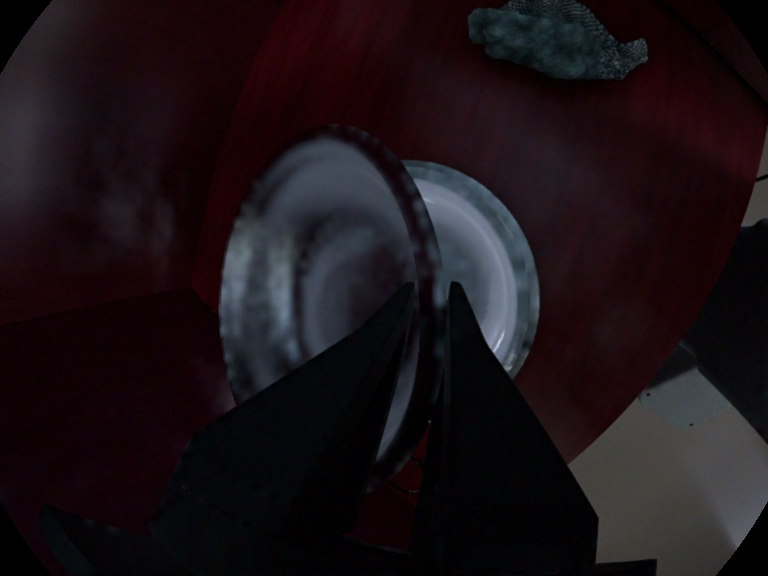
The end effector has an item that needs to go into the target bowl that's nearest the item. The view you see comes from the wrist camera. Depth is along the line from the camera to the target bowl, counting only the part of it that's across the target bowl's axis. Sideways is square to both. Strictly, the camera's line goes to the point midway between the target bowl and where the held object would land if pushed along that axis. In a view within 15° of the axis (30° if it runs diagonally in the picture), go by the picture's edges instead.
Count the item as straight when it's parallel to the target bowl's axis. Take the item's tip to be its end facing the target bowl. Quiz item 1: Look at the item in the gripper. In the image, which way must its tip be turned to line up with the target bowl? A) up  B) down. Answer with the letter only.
A
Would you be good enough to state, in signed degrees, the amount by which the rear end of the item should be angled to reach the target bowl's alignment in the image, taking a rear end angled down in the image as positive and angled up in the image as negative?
+15°
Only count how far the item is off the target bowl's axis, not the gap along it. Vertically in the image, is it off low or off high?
High
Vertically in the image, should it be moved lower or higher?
Lower
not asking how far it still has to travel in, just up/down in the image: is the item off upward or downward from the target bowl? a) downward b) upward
b
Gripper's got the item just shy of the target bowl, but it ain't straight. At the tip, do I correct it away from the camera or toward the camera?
Away
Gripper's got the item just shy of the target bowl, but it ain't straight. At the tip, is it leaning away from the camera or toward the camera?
Toward
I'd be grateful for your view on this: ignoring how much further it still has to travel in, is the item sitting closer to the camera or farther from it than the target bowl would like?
farther
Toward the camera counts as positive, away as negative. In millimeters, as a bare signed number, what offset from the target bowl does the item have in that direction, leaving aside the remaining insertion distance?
-6.7
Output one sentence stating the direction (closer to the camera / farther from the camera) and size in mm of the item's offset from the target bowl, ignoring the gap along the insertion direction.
The item is 6.7 mm farther from the camera.
